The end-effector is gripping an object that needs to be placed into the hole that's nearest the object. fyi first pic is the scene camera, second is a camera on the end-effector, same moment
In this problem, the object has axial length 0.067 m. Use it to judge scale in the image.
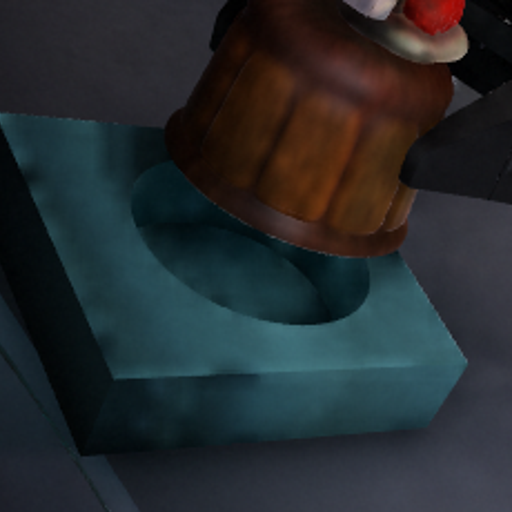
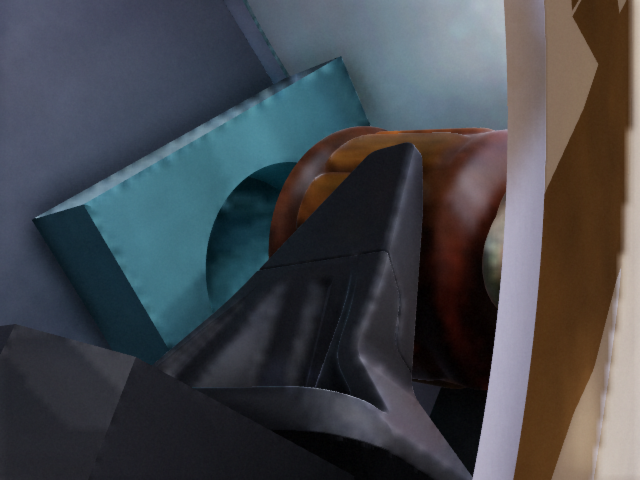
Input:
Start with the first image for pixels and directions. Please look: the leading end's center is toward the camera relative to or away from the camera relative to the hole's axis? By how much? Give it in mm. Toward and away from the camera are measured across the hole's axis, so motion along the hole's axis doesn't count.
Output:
Toward, 5 mm
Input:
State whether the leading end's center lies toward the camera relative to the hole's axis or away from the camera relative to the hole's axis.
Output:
Toward
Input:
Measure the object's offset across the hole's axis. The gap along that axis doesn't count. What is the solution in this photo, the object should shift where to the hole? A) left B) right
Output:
A
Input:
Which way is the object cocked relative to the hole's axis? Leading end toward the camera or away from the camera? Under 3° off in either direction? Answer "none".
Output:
Toward
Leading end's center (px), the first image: x=286, y=186
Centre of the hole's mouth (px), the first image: x=254, y=238
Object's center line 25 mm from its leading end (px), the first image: x=325, y=102
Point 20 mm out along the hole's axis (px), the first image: x=282, y=181
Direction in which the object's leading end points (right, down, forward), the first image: [-0.47, 0.75, 0.46]
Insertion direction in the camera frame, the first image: [-0.48, 0.67, 0.57]
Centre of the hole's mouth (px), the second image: x=303, y=275
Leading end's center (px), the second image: x=359, y=250
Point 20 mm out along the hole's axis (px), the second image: x=356, y=270
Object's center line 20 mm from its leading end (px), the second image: x=423, y=254
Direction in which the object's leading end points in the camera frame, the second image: [-0.71, -0.04, 0.70]
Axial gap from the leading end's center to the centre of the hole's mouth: 22 mm
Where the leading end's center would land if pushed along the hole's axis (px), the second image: x=299, y=257
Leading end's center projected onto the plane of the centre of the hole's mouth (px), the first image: x=255, y=250
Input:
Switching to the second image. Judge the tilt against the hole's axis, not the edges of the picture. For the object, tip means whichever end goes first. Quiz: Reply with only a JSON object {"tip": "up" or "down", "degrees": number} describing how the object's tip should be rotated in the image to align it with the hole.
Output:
{"tip": "down", "degrees": 8}
